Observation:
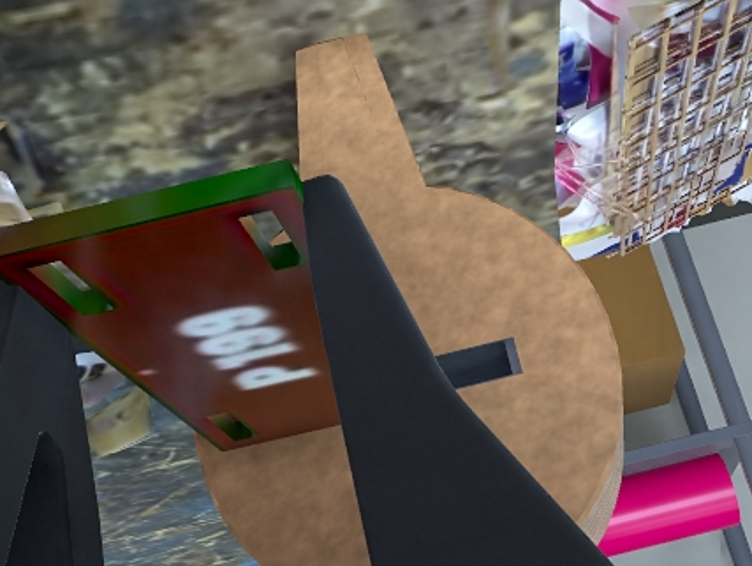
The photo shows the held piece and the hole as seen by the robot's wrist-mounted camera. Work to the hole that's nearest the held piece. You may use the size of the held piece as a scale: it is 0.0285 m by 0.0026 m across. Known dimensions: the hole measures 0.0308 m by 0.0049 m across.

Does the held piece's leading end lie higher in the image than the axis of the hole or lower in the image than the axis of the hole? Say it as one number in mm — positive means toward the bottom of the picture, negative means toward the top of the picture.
4.6
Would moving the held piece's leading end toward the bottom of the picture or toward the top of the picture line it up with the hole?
up
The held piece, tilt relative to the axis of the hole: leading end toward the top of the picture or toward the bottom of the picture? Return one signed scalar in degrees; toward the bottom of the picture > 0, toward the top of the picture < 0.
-1
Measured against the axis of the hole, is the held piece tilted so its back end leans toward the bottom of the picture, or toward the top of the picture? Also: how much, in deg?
1° down
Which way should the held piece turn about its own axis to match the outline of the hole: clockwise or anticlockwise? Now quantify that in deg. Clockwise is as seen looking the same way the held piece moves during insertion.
1° anticlockwise
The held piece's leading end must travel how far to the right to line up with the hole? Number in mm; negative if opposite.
11.7
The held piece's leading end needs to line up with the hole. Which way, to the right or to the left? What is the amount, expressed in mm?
11.7 mm right
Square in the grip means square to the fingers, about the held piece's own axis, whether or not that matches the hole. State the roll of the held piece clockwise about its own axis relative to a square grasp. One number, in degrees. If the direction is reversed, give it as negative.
2
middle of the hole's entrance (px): [401, 383]
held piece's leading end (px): [319, 420]
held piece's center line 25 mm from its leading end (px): [278, 373]
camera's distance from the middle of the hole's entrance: 19.0 cm
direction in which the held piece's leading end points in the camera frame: [0.17, 0.47, 0.86]
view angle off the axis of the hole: 17°
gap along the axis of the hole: 0.1 mm
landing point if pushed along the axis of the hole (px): [319, 420]
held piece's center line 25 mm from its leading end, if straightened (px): [277, 371]
